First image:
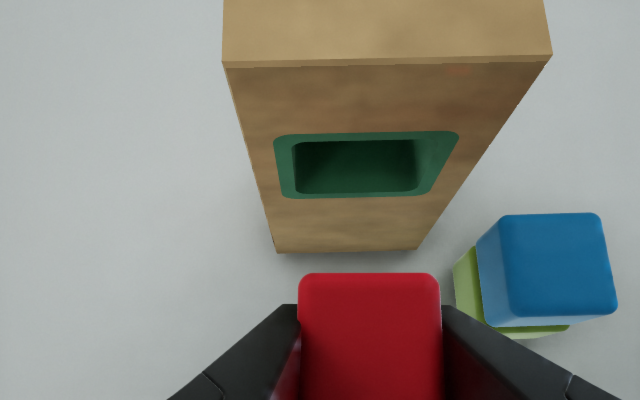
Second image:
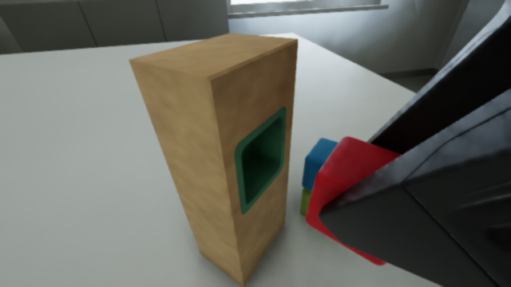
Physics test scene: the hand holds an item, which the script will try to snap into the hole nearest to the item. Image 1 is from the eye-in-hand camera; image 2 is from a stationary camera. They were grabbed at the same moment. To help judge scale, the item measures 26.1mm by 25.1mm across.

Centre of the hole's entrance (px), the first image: [360, 169]
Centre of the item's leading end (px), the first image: [365, 280]
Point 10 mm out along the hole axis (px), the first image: [362, 213]
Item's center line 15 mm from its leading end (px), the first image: [366, 359]
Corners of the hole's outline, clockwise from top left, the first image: [290, 142], [441, 138], [415, 191], [295, 194]
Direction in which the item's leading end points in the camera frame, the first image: [0.00, -0.96, 0.26]
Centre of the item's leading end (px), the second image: [322, 178]
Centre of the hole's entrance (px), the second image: [264, 160]
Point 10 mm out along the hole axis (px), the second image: [285, 169]
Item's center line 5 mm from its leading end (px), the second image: [336, 184]
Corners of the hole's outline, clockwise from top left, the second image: [240, 150], [282, 114], [280, 167], [246, 207]
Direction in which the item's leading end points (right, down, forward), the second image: [-0.81, -0.37, 0.46]
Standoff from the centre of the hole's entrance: 24.6 mm
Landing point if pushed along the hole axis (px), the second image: [263, 154]
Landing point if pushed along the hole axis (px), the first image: [359, 163]
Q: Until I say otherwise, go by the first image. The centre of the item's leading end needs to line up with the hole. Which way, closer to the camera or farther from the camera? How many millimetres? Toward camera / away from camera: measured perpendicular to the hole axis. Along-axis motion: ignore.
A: 3.4 mm farther
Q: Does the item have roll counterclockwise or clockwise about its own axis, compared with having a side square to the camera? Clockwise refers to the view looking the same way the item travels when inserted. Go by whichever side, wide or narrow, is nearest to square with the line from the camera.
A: Clockwise
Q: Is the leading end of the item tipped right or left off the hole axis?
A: Right
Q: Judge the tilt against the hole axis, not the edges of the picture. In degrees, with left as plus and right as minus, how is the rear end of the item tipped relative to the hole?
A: +2.1°
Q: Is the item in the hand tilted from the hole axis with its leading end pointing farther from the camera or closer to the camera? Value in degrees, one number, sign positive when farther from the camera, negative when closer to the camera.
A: -3.4
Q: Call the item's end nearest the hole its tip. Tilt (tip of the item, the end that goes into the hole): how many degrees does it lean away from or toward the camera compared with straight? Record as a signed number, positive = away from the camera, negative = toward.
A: -3.4°
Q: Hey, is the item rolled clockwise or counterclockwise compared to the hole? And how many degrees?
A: 1.9° counterclockwise
